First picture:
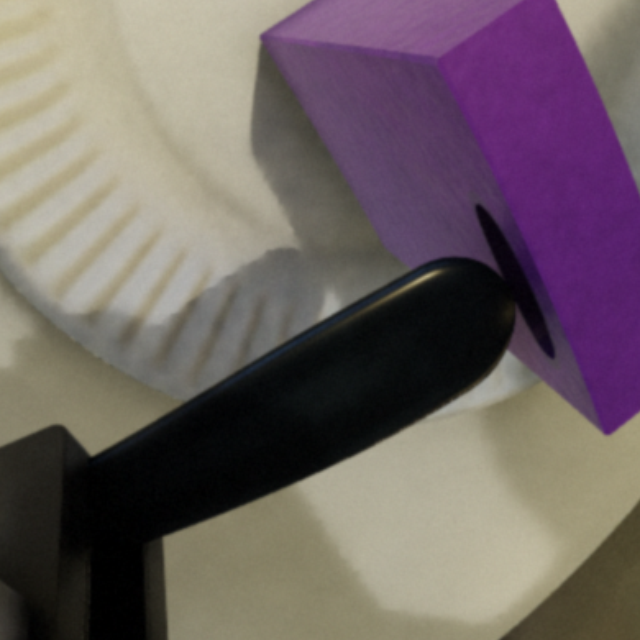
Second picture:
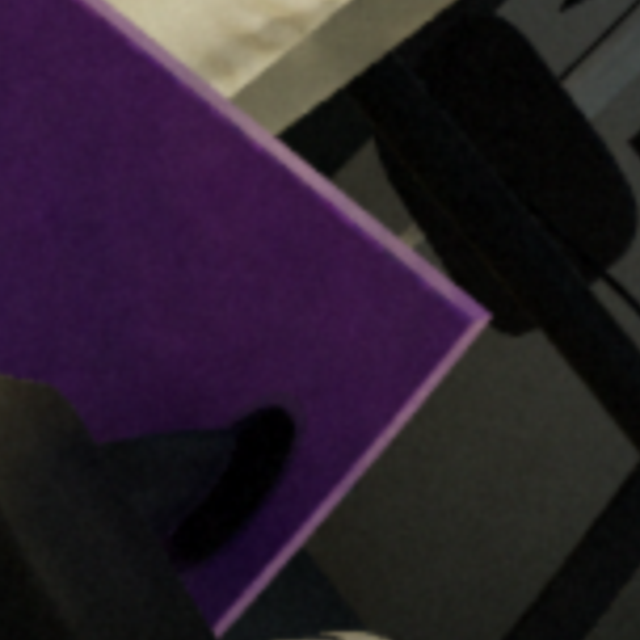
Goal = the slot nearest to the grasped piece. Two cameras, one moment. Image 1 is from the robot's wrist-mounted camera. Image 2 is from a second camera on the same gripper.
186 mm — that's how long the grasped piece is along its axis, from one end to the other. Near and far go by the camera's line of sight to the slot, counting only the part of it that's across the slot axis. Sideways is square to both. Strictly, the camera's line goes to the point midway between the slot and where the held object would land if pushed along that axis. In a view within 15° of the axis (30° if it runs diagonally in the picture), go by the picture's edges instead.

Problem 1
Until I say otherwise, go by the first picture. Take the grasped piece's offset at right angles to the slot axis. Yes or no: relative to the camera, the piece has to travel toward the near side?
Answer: Yes
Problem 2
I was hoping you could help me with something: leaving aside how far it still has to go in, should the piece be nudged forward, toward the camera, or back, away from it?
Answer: forward
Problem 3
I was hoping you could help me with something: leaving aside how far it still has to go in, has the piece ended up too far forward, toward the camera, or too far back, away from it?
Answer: back
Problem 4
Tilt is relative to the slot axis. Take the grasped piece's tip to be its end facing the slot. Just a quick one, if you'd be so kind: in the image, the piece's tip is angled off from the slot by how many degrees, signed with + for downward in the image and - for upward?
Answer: +4°
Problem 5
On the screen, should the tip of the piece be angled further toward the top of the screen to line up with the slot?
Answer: Yes
